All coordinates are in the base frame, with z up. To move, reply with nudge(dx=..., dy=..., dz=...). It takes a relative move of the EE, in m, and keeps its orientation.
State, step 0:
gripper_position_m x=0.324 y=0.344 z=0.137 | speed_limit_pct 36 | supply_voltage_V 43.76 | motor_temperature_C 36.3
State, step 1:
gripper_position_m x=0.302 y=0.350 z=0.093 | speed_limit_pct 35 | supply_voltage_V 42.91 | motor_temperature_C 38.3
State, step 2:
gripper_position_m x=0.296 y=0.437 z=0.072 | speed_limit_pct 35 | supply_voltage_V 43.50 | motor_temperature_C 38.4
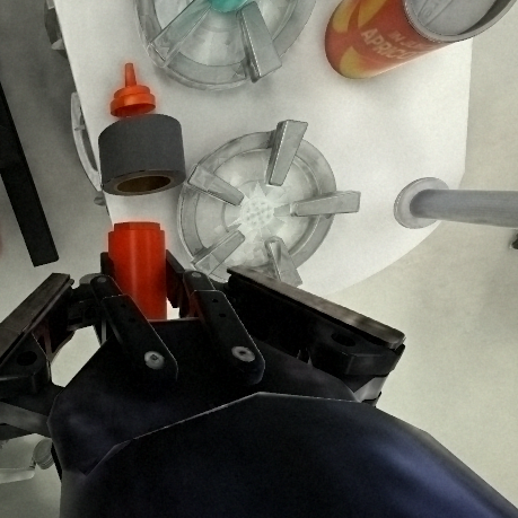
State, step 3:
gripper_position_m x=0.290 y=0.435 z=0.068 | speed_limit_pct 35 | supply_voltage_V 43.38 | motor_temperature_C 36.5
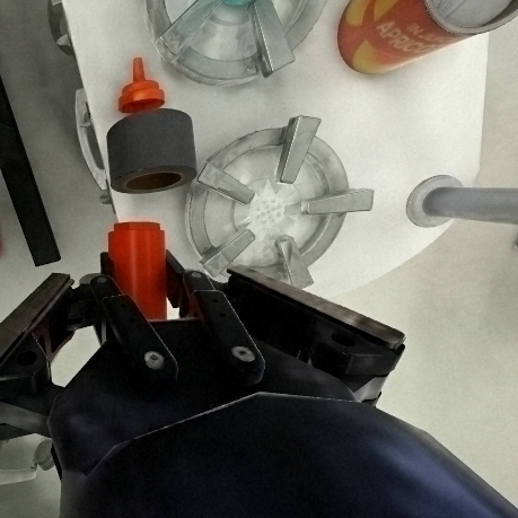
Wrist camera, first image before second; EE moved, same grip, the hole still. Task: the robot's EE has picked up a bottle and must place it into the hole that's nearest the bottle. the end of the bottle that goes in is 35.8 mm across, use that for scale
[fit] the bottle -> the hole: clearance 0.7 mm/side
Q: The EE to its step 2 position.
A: nudge(dx=0.006, dy=0.002, dz=0.004)

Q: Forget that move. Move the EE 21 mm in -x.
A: nudge(dx=-0.021, dy=0.000, dz=0.000)
